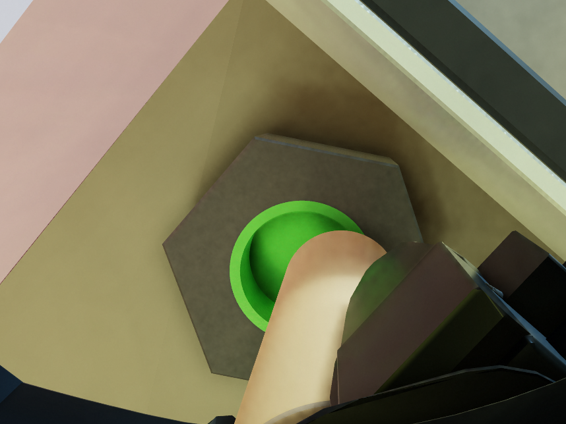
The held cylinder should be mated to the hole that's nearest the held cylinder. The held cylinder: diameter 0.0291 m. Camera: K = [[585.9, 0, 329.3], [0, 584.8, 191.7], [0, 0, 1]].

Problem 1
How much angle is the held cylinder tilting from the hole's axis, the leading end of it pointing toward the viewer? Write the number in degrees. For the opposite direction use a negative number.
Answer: -0.2
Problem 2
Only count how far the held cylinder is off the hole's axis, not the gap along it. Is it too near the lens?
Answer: Yes
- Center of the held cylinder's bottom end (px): [341, 286]
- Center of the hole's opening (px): [302, 272]
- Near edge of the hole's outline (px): [308, 211]
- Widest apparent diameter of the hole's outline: 125 px
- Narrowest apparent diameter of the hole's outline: 121 px
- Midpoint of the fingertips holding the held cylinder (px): [330, 379]
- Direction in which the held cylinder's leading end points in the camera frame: [0.01, -0.13, 0.99]
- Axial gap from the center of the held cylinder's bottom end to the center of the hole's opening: 13.5 mm
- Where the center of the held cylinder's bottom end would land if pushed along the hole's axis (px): [341, 272]
